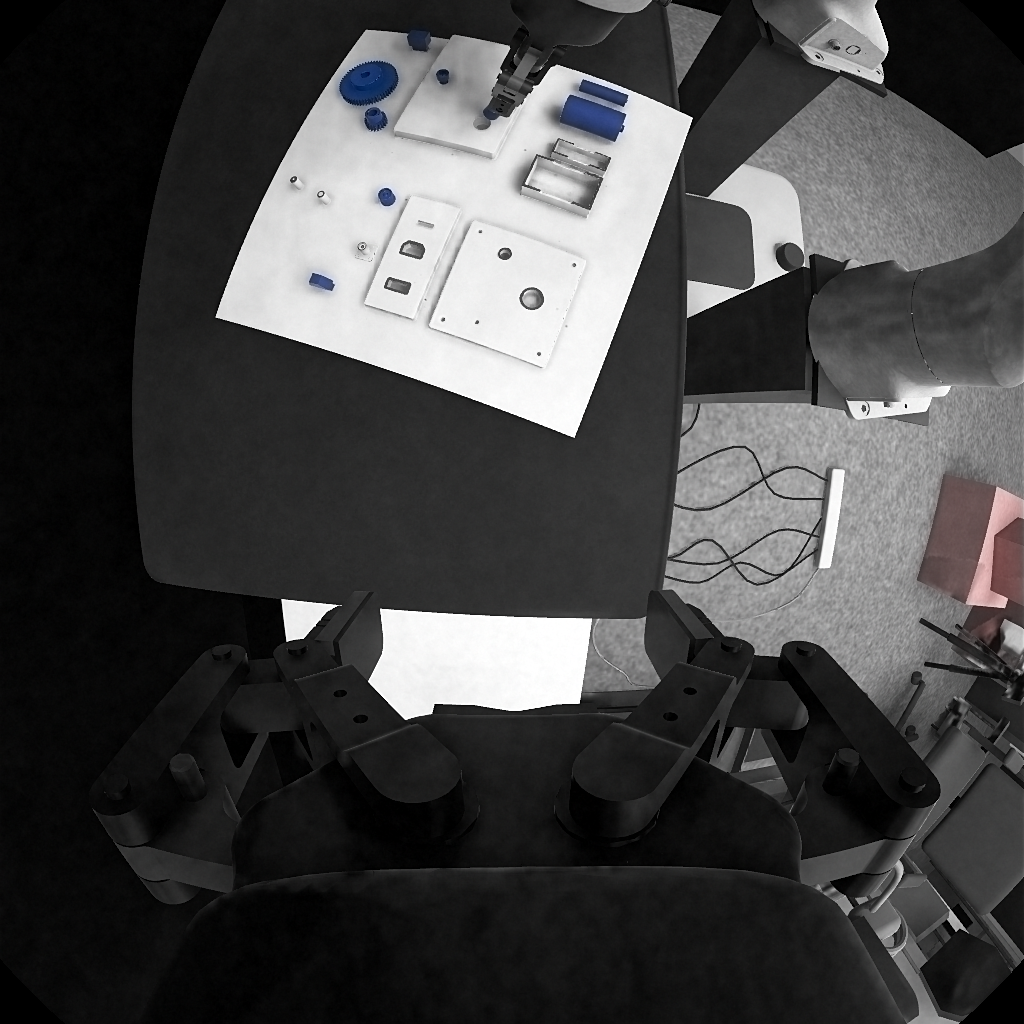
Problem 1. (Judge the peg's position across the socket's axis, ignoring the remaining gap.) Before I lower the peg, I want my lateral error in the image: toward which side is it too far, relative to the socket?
The right.
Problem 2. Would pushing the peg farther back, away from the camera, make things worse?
Yes
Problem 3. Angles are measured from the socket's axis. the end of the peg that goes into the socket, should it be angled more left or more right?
right
